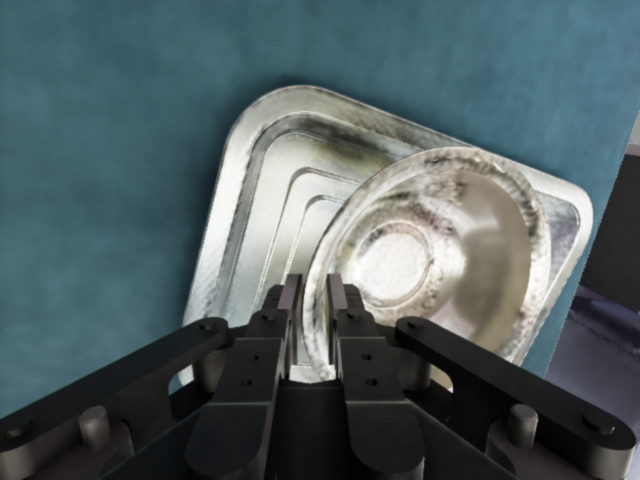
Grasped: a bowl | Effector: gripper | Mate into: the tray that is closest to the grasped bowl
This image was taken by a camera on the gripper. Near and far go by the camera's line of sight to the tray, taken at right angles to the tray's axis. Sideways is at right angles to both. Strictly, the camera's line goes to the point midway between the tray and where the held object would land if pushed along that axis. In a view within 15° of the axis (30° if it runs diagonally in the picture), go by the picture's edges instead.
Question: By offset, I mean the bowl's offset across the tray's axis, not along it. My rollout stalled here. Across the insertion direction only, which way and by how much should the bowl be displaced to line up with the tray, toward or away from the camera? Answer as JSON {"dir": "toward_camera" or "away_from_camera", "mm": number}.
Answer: {"dir": "away_from_camera", "mm": 28}
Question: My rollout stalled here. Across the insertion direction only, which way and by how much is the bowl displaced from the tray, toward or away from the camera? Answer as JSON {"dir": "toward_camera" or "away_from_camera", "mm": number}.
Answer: {"dir": "toward_camera", "mm": 28}
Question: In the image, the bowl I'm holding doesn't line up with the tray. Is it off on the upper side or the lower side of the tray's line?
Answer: upper
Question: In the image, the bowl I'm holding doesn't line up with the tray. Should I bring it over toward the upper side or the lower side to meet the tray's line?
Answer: lower
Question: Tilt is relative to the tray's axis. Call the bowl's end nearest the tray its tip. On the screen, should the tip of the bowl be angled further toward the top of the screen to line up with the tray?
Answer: Yes
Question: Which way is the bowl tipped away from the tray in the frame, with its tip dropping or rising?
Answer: dropping
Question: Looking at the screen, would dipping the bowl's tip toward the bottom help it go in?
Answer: No
